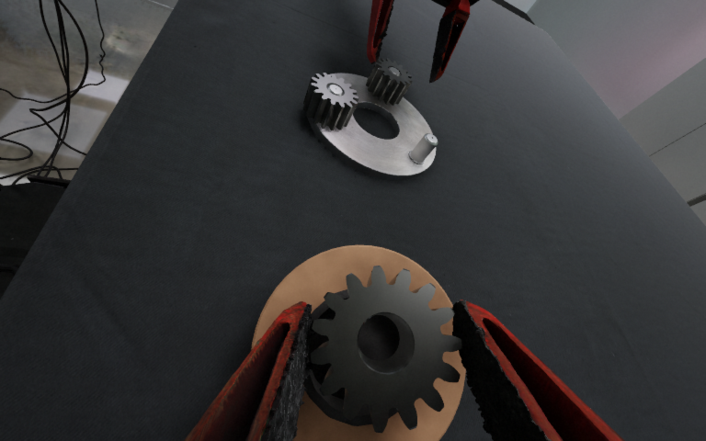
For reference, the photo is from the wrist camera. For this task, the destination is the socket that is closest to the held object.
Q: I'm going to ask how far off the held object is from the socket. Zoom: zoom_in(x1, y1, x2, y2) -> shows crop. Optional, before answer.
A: zoom_in(190, 131, 500, 441)
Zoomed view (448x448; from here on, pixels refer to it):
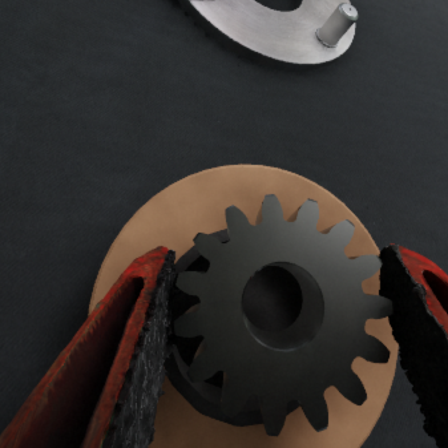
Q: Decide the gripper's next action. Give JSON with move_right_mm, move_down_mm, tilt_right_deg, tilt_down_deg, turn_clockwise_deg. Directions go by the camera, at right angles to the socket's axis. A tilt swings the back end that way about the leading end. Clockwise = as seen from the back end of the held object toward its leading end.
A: {"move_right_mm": -3.6, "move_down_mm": 6.8, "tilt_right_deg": 7, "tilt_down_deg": 4, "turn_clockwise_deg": 0}
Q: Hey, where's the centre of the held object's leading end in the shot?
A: (271, 297)
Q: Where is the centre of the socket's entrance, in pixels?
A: (249, 319)
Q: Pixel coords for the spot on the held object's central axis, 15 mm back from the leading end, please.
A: (277, 301)
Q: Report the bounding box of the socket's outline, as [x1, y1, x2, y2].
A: [168, 236, 327, 410]
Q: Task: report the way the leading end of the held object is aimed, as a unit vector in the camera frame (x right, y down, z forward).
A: [0.00, 0.32, 0.95]
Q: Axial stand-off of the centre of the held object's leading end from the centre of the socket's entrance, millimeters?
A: Can't tell exactly when looking along the axis: roughly 4 to 18 mm. A look from the side would settle it.
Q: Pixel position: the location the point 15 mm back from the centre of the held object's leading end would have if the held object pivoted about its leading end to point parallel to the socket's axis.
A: (286, 306)
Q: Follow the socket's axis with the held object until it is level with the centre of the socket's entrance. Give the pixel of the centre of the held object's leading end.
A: (262, 292)
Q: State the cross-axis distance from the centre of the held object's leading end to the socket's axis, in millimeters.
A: 7.7
